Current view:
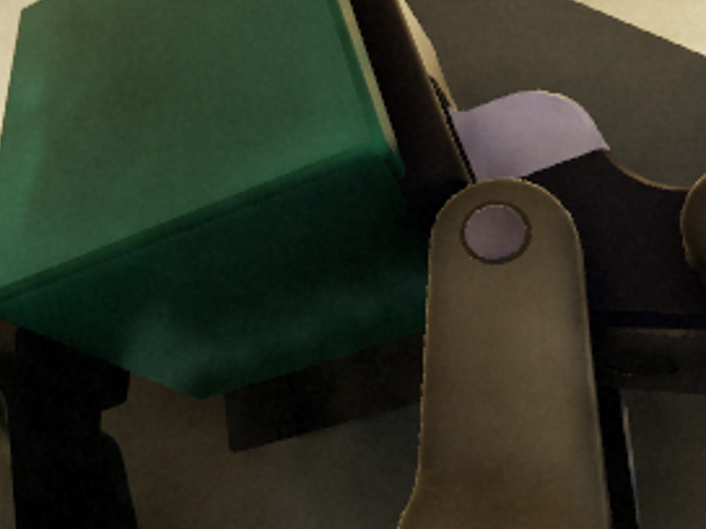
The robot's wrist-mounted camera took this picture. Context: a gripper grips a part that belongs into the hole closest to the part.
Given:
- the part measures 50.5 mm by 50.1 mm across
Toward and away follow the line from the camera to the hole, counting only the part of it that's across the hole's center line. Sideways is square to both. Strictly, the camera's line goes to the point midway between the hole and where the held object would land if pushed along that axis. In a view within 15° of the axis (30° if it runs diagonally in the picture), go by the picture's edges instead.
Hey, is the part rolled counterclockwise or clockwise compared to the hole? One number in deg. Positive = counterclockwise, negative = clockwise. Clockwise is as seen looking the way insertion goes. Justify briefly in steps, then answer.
Across its leading end, its midline runs from (190, 261) to (441, 164)
Matched to the hole, that would run from (190, 259) to (442, 166)
So it's rolled about 1° counterclockwise
So: 1

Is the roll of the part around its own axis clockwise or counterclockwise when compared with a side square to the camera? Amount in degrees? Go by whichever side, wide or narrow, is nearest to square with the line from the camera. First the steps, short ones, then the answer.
Across its leading end, its midline runs from (190, 261) to (441, 164)
Square to the camera, that would run from (210, 320) to (403, 115)
So it's rolled about 29° clockwise
So: 29° clockwise

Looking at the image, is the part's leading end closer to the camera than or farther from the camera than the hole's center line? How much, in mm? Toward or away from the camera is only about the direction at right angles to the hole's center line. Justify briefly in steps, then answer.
Leading end at (309, 215), hole at (344, 247)
Gap along the axis ≈ 9.2 mm
Pushed straight in, it lands at (329, 234)
Its miss has a component of 20.6 px farther from the camera
Scale that way ≈ 4.8 px/mm
Offset = 20.6 / 4.8 = 4.3 mm
So: 4.3 mm farther

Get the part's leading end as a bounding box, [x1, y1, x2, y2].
[182, 57, 498, 405]

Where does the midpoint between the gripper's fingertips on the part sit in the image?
(226, 83)

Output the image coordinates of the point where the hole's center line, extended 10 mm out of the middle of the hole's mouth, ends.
(323, 227)

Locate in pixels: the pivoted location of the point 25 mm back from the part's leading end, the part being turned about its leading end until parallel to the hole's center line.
(244, 151)
